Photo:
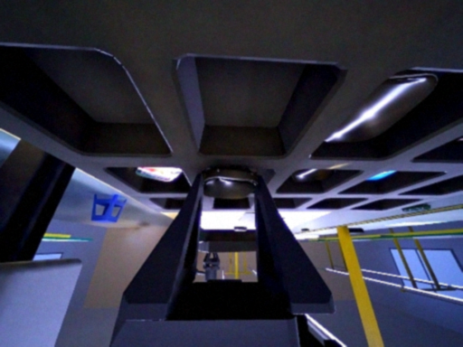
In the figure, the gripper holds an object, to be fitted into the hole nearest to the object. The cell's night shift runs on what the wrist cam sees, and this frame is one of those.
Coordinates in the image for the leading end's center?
(228,177)
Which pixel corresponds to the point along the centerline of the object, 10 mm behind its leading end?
(228,189)
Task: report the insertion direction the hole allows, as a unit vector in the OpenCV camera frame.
[-0.01, -0.91, 0.42]
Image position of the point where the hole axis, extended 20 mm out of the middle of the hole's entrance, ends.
(237,203)
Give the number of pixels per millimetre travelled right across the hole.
1.0
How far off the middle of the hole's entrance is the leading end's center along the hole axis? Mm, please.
2.8 mm
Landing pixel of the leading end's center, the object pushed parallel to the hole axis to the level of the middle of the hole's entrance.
(228,174)
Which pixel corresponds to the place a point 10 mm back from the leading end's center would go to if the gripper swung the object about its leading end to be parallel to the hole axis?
(228,189)
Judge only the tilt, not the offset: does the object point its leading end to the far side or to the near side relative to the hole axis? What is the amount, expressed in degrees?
near side, 1°
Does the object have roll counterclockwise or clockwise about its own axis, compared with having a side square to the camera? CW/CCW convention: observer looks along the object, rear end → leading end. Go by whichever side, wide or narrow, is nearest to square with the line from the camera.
clockwise
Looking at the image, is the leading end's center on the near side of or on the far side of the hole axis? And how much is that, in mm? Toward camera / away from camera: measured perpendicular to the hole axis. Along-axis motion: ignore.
Hard to tell from this view: somewhere between 26.0 mm to the near side and 15.0 mm to the near side. A closer look or another angle would help.
